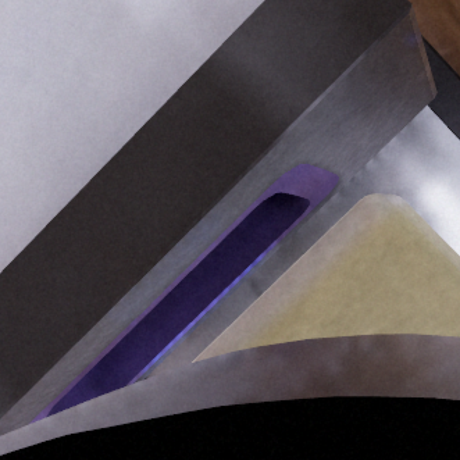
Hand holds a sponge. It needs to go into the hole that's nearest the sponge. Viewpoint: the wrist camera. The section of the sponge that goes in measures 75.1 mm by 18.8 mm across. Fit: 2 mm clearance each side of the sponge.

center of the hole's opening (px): [181, 307]
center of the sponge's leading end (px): [267, 295]
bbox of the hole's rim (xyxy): [45, 192, 310, 418]
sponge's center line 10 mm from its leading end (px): [295, 328]
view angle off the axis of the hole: 68°
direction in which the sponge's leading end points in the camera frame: [-0.65, -0.72, 0.25]
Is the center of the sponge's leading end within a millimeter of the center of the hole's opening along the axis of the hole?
no
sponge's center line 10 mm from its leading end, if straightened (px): [294, 328]
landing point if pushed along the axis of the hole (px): [232, 255]
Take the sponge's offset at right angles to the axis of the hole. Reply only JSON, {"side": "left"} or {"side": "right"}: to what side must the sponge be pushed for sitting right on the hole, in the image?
{"side": "left"}
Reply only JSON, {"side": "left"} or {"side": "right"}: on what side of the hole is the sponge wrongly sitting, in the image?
{"side": "right"}
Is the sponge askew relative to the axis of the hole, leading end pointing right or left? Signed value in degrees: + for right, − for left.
-1
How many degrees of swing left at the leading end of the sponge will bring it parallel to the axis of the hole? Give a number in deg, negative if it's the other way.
-1
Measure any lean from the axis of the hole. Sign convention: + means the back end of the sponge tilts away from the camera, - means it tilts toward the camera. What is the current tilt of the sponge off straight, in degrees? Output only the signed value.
+5
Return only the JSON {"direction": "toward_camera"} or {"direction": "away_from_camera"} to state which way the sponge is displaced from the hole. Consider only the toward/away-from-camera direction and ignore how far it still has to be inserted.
{"direction": "toward_camera"}
